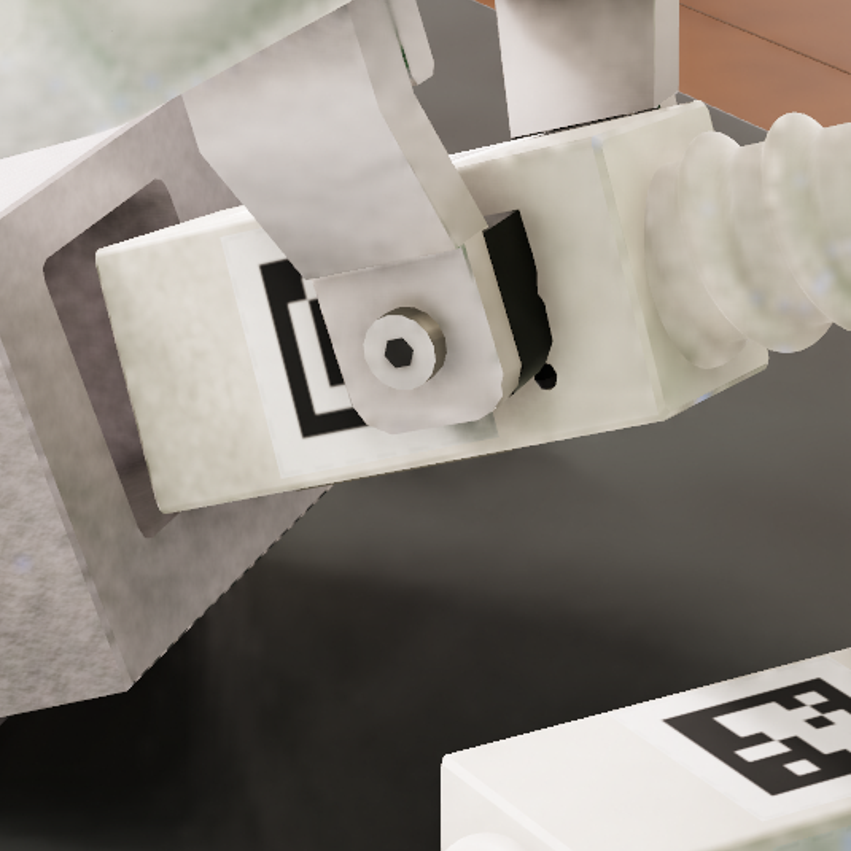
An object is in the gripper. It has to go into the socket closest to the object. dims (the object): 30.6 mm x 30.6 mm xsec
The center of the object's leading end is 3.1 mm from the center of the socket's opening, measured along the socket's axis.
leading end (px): (189,359)
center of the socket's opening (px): (153,354)
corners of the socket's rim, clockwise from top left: (38,264), (162,173), (260,437), (144,545)
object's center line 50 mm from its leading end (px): (582,276)
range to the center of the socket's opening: 45.0 cm
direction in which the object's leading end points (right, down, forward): [-0.84, 0.19, 0.51]
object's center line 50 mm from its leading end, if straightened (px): (588,259)
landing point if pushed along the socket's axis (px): (166,365)

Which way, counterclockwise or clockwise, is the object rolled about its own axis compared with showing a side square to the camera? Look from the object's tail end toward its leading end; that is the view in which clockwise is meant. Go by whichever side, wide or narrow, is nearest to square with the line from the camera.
counterclockwise

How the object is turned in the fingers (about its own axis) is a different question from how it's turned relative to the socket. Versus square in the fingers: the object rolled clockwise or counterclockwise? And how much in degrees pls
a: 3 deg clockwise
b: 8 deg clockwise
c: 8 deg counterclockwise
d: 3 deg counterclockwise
b

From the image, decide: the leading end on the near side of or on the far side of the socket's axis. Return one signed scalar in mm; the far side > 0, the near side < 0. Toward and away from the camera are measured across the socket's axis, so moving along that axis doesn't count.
2

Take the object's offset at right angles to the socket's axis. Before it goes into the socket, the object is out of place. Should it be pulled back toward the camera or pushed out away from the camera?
Pulled back

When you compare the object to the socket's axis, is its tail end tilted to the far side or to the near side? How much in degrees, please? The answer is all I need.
near side, 3 deg

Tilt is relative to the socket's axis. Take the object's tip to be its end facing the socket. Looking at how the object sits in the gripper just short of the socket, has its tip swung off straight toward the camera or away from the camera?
Its tip has swung 3° away from the camera.

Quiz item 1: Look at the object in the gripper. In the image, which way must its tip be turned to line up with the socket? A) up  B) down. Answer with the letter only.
B

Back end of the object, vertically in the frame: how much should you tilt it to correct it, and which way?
2°, up

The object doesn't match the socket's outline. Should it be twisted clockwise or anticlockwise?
anticlockwise
